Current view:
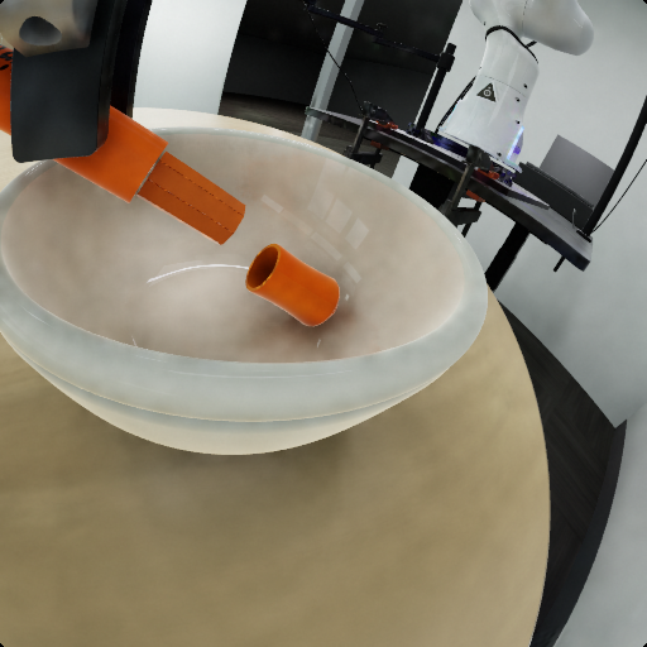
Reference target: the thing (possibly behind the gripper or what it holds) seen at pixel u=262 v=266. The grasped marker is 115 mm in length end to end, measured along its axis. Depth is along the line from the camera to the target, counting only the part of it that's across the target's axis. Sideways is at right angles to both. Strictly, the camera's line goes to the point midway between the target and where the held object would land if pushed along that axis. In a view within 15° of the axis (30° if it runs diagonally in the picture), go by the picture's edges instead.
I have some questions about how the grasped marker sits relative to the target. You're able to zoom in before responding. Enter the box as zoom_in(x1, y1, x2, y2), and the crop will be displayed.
zoom_in(70, 80, 370, 380)
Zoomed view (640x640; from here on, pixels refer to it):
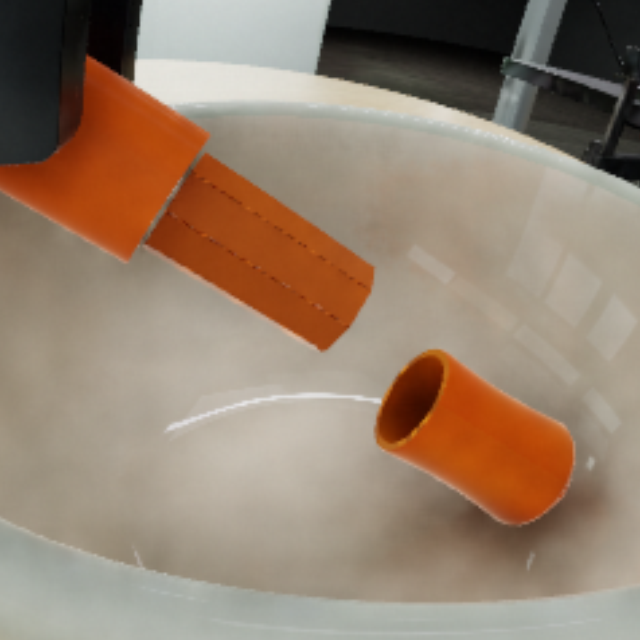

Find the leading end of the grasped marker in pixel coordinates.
[342, 308]

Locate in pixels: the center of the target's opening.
[409, 398]

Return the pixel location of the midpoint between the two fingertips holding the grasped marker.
[17, 127]

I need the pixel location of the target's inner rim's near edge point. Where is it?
[429, 412]

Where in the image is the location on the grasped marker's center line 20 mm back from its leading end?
[215, 227]

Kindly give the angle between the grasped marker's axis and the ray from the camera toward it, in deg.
72.3 deg

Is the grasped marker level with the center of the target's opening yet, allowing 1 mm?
no

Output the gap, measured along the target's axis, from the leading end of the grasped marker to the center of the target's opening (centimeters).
1.81 cm

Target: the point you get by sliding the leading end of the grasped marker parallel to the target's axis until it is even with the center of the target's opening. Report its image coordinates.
[444, 375]

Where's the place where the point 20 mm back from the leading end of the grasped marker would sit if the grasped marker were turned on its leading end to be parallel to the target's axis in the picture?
[214, 227]

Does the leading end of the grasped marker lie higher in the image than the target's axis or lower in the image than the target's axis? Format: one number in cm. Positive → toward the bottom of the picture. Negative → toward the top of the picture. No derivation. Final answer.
-0.56

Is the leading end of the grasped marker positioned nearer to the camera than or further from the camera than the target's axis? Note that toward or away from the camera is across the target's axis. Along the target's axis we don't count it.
nearer

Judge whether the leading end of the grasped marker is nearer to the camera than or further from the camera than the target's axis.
nearer

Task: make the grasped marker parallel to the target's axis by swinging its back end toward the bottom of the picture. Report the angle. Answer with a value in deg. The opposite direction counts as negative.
0.4

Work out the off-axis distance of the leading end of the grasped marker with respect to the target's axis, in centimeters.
0.78 cm
